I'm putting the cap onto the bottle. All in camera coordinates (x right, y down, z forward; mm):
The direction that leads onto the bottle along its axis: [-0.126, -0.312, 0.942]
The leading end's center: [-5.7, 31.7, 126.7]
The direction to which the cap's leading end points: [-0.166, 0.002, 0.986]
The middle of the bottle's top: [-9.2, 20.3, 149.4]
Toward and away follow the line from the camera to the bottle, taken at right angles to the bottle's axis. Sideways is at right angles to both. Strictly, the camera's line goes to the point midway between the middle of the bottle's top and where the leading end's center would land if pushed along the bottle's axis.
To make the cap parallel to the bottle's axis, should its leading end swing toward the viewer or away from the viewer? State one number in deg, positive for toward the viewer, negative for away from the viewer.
18

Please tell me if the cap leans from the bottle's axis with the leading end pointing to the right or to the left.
Left

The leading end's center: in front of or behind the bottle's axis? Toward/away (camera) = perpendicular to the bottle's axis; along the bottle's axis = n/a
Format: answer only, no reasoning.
Behind
